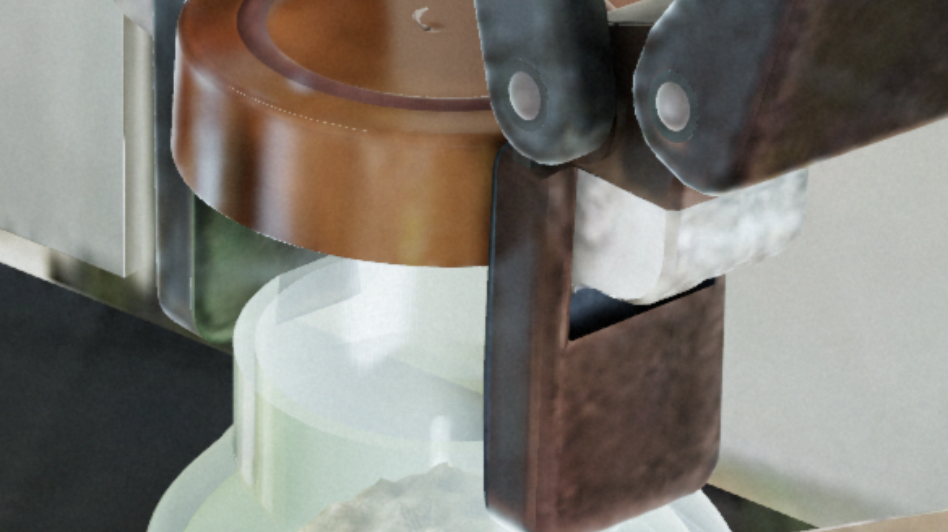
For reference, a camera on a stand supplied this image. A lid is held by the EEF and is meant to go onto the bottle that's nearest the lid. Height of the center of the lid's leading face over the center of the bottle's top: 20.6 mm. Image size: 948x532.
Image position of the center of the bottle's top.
[448, 341]
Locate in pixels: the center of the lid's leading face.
[426, 154]
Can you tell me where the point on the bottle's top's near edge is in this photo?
[447, 454]
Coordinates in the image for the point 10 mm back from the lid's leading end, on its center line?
[432, 49]
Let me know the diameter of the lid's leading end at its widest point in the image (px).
510
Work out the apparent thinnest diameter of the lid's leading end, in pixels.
220
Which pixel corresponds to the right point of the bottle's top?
[666, 344]
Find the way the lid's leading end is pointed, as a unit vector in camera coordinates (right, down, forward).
[-0.06, 0.90, 0.42]
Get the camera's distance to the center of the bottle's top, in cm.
57.0 cm
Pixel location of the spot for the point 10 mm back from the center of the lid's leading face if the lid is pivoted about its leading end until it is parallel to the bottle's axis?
[428, 52]
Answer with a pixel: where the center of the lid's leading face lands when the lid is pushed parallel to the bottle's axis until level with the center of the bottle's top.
[423, 357]
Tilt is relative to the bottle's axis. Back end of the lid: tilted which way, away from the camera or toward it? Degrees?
Away from the camera, 4°
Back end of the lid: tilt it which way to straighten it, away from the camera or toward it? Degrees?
Toward the camera, 4°
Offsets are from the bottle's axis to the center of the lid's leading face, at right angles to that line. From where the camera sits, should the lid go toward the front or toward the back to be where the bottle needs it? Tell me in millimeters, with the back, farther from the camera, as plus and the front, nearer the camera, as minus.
+3 mm
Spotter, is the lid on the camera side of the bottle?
Yes
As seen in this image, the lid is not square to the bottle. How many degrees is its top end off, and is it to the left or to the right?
2 degrees, to the right
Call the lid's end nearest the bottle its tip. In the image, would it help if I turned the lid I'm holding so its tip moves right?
Yes
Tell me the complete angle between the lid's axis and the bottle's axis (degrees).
4
